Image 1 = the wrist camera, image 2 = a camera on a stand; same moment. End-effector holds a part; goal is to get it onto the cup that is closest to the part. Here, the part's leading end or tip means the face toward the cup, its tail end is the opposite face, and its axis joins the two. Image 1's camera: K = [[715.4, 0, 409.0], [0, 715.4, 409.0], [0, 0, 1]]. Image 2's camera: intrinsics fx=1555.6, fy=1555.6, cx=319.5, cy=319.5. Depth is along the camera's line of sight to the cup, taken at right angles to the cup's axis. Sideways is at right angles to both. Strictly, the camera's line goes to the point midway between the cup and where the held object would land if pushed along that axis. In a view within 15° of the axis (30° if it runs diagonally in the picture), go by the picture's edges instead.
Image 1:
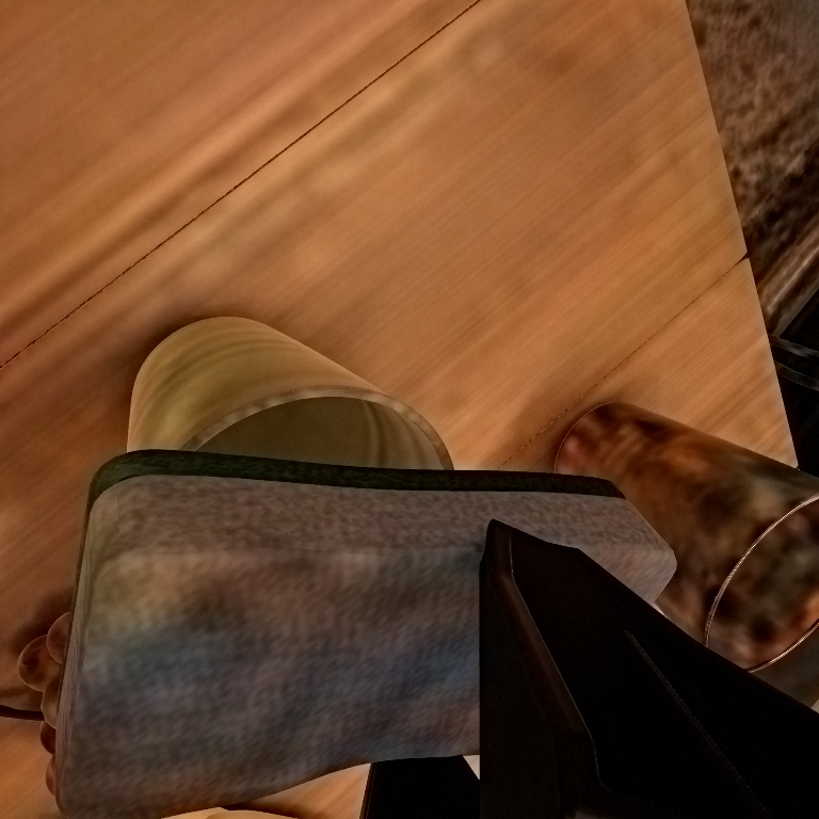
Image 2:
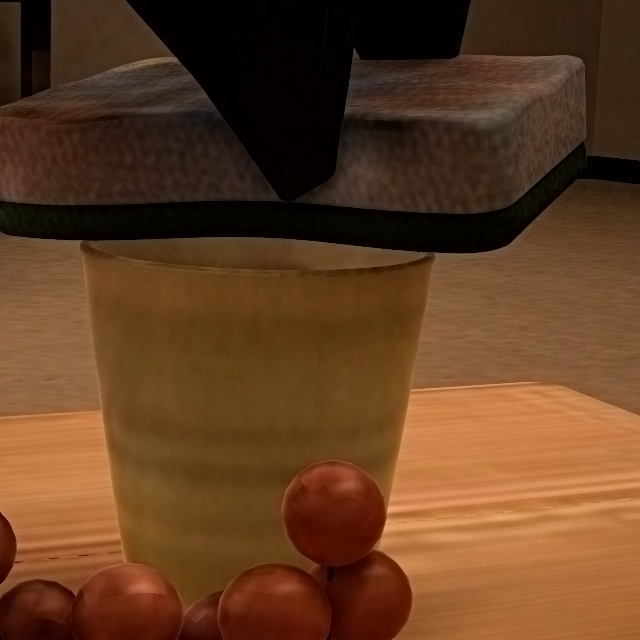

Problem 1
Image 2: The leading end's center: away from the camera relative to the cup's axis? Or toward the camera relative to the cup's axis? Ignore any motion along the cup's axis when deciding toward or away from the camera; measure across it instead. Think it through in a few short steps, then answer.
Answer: Image 2: leading end at [292, 202], cup at [258, 244]
Image 1: leading end at [360, 586], cup at [307, 547]
Let g be the gap along the axis, d the offset away from image 2's camera, and s the offset to the right in image 2
s ≈ 7.0 mm
In image 2 it looks 9.1 mm out along the axis: 0.99 g + 0.13 d = 9.1
In image 1 it looks 13.2 mm out along the axis: 0.66 g - 0.74 d + 0.14 s = 13.2
Solving: g = 10.2 mm, d = -7.4 mm
So: Toward
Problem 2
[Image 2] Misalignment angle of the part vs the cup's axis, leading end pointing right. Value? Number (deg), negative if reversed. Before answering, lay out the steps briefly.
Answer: Leading end at [292, 202]
10 mm back along its center line: [288, 155]
If it were straight, that would be at [293, 154]
The difference has a component of 5.6 px left
At about 4.76 px/mm, that's 5.6 / 4.76 = 1.2 mm
Its tail end leans asin(1.2 / 10) = 7° that way, so its leading end points right
So: 7
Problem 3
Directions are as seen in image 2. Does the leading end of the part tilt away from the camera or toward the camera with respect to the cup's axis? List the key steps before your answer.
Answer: If it were straight, the part would be seen about 84° from end-on
It's seen about 76° from end-on
Its tail end leans 84 - 76 = 8° toward the camera, so its leading end points away from the camera
So: Away
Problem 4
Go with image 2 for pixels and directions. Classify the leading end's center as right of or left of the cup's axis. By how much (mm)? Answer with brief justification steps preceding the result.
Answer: Leading end at [292, 202], cup at [258, 244]
Gap along the axis ≈ 10.2 mm
Pushed straight on, it lands at [290, 250]
Its miss has a component of 32.5 px right
Scale that way ≈ 4.65 px/mm
Offset = 32.5 / 4.65 = 7.0 mm
So: Right, 7.0 mm
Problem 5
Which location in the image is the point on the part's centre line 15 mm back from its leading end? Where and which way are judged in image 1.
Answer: [382, 642]
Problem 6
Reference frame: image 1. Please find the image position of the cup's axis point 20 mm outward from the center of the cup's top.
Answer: [341, 604]
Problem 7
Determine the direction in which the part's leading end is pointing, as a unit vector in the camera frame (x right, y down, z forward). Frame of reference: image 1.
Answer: [-0.35, -0.56, 0.75]
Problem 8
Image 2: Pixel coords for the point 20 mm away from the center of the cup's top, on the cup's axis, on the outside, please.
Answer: [260, 152]
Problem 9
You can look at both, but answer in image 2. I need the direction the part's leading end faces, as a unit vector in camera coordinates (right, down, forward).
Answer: [0.08, 0.95, 0.31]
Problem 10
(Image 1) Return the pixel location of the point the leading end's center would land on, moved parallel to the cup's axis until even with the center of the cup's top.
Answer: [343, 559]
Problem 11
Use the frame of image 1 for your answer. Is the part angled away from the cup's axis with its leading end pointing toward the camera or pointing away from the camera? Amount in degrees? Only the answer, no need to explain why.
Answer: Toward, 6°
